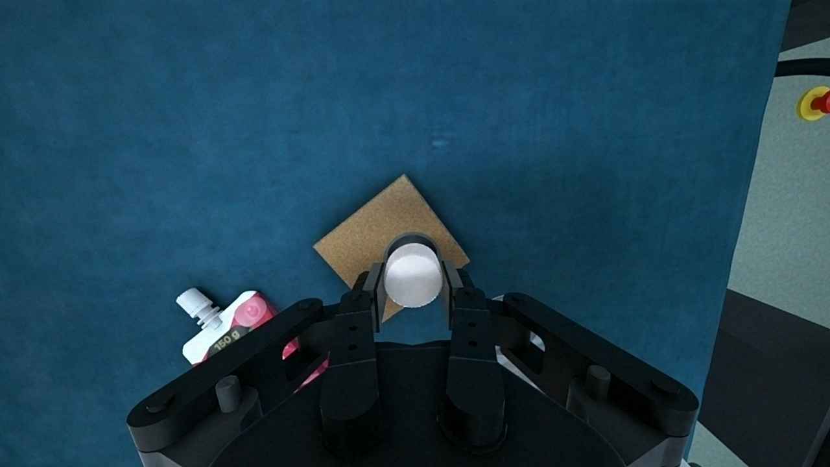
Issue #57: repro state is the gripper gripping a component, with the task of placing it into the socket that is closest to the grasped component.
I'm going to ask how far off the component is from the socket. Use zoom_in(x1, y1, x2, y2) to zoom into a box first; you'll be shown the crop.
zoom_in(350, 200, 480, 330)
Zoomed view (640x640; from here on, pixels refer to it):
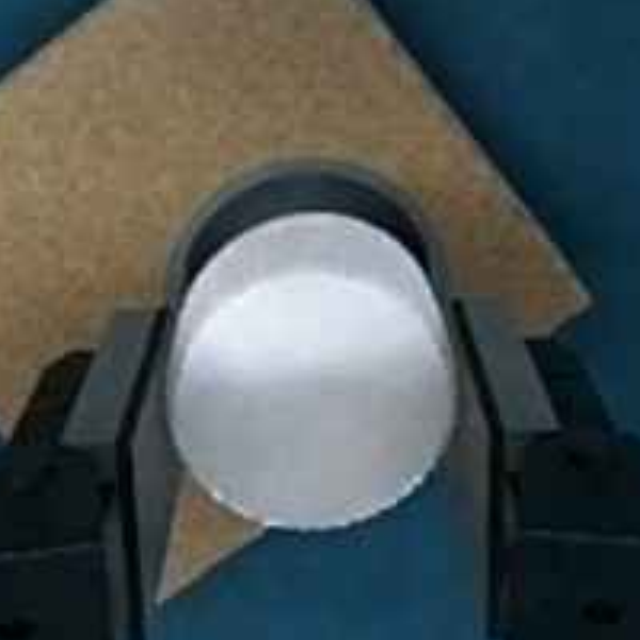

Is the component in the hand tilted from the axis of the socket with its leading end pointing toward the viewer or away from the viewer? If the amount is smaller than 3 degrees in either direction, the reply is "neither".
neither

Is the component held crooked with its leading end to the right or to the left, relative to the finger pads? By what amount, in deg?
1 degree left

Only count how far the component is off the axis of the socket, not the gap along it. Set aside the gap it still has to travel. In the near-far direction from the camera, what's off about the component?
It's too near the camera.

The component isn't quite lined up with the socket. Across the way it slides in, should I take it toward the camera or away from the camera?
away

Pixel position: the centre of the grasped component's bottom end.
(308, 335)

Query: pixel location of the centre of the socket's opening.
(307, 295)

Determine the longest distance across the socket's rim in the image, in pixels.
258

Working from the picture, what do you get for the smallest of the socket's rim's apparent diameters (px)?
240

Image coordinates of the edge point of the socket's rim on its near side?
(307, 170)

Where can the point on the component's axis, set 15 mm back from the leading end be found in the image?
(310, 384)

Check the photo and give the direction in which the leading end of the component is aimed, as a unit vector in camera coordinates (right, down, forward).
[-0.02, -0.24, 0.97]

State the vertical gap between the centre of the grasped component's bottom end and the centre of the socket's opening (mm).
29

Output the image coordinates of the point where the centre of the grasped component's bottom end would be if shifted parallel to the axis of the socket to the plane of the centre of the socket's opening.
(309, 262)

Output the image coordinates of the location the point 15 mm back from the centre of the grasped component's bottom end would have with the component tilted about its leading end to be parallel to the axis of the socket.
(308, 385)
